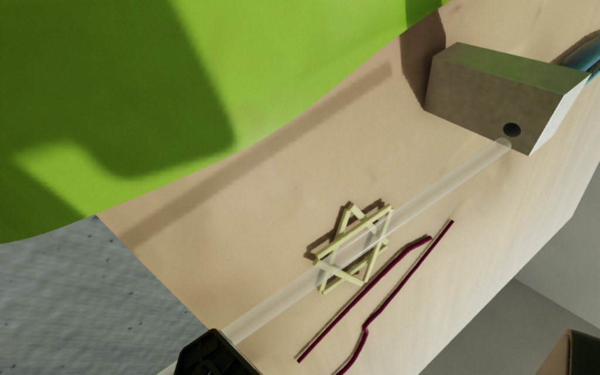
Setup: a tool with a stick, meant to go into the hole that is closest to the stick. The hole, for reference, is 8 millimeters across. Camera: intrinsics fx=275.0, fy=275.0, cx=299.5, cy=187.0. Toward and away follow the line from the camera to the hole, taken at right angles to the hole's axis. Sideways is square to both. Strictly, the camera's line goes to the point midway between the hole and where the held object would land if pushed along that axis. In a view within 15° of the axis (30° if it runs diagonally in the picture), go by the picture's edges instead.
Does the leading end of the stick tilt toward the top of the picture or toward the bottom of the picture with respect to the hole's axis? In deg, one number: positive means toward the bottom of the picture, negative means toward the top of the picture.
2.8
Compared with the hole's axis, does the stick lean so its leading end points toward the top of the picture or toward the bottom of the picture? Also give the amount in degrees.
down, 2.8°
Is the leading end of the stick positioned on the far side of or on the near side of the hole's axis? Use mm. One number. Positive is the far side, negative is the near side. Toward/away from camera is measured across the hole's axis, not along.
-0.1
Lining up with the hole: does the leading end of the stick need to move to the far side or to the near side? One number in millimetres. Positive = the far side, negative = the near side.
0.1
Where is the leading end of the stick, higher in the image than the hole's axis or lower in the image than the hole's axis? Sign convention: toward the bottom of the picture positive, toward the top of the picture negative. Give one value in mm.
2.8
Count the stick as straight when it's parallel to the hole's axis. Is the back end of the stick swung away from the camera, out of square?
Yes
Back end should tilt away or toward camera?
toward
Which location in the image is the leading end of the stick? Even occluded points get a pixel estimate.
(503, 144)
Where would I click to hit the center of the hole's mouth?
(511, 130)
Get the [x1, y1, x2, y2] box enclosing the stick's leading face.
[495, 137, 511, 151]
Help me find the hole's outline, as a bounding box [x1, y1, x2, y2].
[503, 122, 520, 137]
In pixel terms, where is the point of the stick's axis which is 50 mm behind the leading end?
(427, 197)
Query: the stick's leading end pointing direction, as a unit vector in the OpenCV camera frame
[0.83, -0.51, 0.21]
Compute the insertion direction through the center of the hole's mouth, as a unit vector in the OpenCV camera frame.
[0.81, -0.53, 0.27]
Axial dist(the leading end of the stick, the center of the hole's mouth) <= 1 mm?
no
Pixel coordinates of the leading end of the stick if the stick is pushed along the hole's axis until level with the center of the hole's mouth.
(516, 133)
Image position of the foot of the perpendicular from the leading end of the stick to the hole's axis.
(498, 140)
